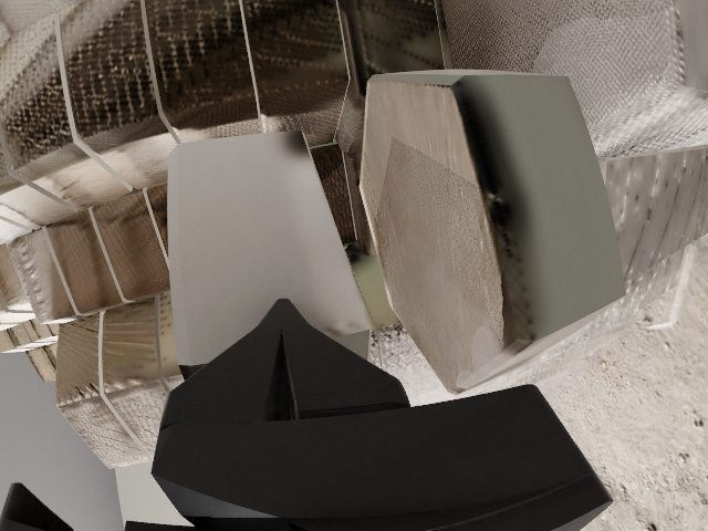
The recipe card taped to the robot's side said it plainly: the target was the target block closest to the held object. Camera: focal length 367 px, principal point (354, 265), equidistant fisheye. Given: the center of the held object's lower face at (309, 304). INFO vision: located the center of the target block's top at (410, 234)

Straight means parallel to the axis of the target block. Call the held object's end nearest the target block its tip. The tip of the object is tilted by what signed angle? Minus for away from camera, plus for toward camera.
-8°
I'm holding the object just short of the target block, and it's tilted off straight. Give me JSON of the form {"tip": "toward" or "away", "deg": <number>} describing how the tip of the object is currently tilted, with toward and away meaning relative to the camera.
{"tip": "away", "deg": 8}
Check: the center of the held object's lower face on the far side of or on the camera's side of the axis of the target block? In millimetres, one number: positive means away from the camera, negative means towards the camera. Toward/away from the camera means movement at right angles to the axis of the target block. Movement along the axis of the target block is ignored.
26.9
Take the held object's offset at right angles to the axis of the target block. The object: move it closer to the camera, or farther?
Closer
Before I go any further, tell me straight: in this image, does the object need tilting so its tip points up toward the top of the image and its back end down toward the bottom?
Yes
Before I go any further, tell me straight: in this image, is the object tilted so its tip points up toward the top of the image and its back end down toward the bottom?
No
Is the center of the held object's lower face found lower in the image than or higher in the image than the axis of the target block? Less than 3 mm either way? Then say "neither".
Lower
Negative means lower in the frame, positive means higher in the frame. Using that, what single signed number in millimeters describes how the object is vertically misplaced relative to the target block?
-27.0 mm
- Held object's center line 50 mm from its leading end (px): (236, 318)
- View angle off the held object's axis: 79°
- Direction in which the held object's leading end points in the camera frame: [0.93, -0.16, 0.32]
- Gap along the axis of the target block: 71.4 mm
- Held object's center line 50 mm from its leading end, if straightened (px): (238, 323)
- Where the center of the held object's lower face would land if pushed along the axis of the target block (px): (408, 277)
